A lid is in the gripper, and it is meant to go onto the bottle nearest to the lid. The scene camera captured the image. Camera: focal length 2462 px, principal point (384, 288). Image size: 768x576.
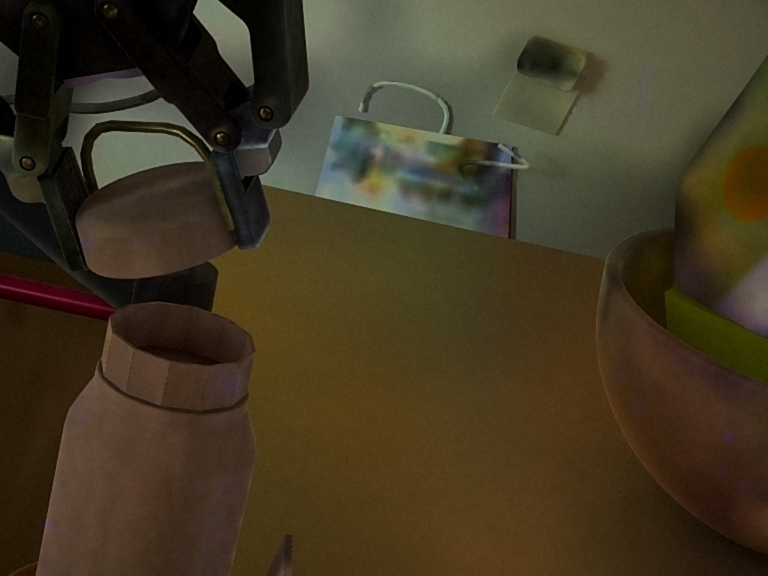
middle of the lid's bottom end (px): (169, 243)
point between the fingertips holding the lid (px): (173, 257)
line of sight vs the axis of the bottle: 67 degrees

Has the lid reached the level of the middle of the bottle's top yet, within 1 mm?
no
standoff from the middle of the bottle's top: 3.42 cm
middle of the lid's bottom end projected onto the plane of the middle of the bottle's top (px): (152, 331)

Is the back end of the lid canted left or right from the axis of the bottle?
left

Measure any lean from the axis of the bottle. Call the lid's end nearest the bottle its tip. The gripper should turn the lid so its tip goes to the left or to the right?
So the tip goes to the left.

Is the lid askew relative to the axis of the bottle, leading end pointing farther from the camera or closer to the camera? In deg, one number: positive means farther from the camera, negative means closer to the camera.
1

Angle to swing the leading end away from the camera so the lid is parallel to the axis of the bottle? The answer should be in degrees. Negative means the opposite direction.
-1

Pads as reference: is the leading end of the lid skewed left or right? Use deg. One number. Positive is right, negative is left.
0

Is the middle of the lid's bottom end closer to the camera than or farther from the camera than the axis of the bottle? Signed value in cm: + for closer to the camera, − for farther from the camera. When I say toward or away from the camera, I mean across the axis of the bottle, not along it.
0.33

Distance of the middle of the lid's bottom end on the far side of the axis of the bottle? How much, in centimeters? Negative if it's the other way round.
-0.33

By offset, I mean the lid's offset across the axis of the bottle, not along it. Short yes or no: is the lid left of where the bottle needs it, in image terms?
Yes
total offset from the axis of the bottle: 1.12 cm
